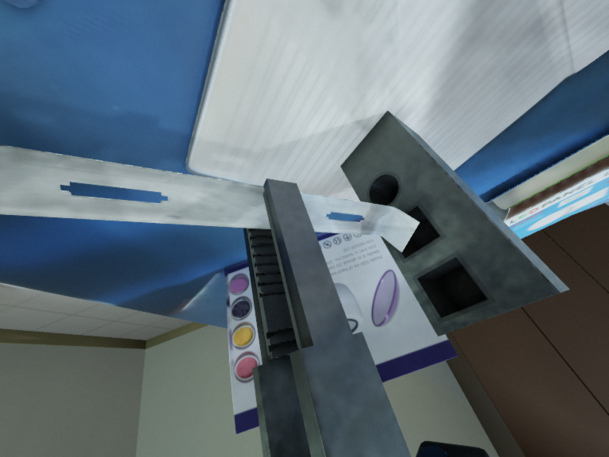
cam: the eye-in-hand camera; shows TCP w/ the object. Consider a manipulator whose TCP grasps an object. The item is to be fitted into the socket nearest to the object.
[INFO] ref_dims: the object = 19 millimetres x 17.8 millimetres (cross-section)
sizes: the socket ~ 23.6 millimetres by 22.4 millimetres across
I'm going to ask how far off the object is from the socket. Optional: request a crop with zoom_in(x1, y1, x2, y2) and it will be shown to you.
zoom_in(300, 100, 490, 290)
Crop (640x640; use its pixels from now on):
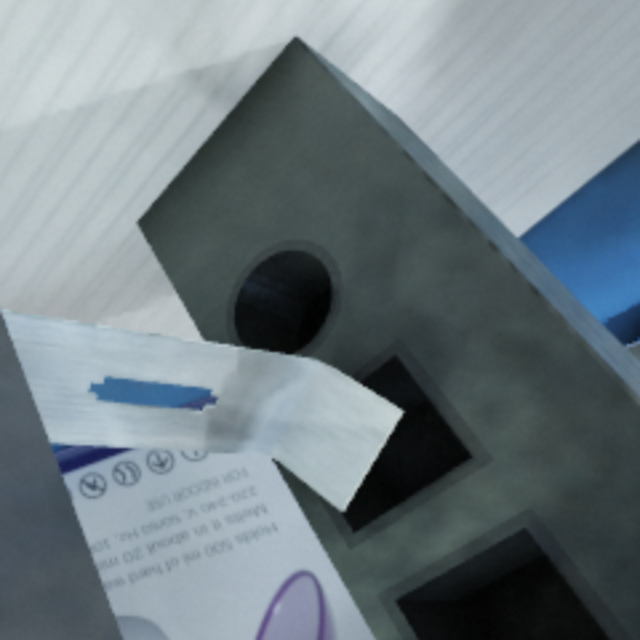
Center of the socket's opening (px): [374, 444]
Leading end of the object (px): [332, 434]
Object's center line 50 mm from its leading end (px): [93, 414]
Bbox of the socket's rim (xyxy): [293, 354, 472, 533]
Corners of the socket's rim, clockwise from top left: [293, 434], [395, 354], [472, 457], [354, 533]
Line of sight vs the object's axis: 36°
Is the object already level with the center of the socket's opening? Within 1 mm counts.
No
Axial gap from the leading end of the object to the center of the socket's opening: 12.8 mm
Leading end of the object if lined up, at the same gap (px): [336, 434]
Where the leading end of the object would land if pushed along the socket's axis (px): [370, 443]
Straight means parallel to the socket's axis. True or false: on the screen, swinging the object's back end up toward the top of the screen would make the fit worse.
False
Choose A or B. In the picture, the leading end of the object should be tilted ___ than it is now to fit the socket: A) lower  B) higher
A
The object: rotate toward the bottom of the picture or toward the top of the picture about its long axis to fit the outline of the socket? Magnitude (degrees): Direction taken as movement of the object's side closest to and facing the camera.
Down, 21°
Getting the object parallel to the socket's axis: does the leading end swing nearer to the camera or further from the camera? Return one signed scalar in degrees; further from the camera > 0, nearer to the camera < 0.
5
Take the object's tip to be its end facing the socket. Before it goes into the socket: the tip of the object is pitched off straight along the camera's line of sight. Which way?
Toward the lens
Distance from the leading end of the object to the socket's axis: 0.8 mm
